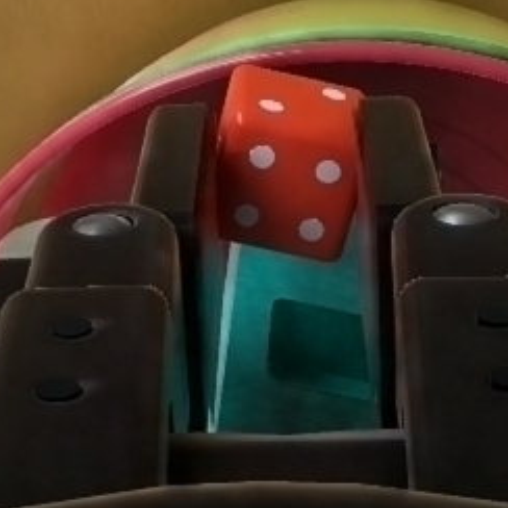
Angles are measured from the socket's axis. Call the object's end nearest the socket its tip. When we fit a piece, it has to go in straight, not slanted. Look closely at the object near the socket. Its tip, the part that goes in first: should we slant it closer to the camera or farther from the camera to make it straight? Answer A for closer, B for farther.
B
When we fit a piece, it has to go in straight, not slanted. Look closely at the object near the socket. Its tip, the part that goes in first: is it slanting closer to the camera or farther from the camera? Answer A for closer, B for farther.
A
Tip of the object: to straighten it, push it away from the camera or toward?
Away
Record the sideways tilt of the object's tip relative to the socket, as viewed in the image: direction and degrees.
Left, 2°
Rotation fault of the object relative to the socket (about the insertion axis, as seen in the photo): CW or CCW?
CCW
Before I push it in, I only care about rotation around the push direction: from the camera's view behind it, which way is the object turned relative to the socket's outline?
Counterclockwise
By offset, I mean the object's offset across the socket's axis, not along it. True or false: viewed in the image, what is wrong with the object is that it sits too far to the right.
False
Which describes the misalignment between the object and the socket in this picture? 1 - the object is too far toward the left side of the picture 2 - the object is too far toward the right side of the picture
1
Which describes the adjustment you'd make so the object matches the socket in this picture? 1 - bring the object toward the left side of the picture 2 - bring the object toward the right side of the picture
2
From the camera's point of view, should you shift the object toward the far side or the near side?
The far side
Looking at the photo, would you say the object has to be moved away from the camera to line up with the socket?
Yes
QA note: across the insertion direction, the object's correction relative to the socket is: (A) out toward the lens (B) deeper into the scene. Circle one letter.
B
